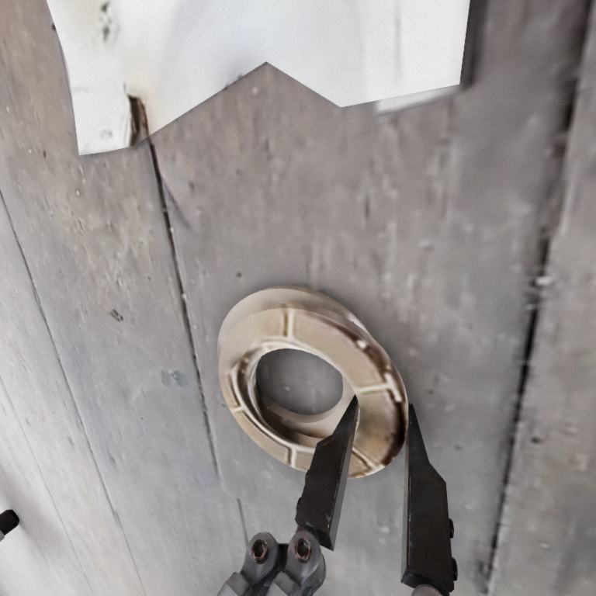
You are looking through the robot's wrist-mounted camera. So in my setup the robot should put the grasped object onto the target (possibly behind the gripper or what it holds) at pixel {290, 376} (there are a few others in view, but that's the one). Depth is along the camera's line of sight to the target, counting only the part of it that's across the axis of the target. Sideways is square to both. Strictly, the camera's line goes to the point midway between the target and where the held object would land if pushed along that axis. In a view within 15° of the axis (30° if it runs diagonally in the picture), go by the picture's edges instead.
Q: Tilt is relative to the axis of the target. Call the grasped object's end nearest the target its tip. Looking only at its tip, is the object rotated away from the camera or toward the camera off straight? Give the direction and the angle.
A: Toward the camera, 2°

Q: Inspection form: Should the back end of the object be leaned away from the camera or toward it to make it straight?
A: The back end should be leaned 2° toward the camera.

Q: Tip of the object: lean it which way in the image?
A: Right

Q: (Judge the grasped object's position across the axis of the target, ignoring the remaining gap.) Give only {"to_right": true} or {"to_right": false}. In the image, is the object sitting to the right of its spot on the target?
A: {"to_right": true}
